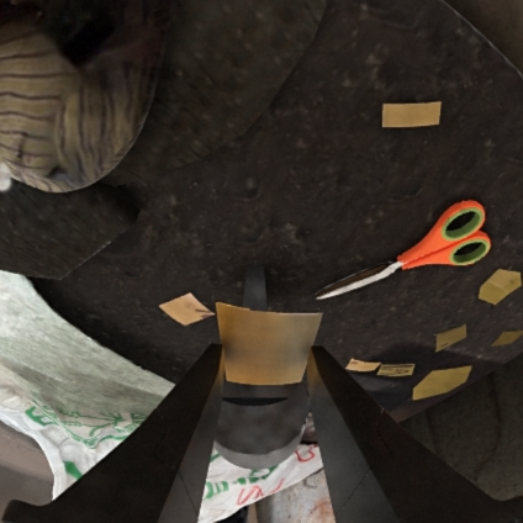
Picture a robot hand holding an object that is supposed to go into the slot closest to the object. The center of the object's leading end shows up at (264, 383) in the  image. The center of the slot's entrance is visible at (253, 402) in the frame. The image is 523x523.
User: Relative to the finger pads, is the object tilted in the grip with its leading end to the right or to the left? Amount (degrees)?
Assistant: Right, 3°
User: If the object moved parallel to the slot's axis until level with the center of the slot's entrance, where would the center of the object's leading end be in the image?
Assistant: (264, 409)
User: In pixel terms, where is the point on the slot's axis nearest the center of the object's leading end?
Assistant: (250, 374)
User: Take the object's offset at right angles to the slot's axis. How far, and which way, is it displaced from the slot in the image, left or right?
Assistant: 4.9 mm right
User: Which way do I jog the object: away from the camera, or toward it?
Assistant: away
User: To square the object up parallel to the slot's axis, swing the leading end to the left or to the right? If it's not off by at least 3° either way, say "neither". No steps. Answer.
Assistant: neither
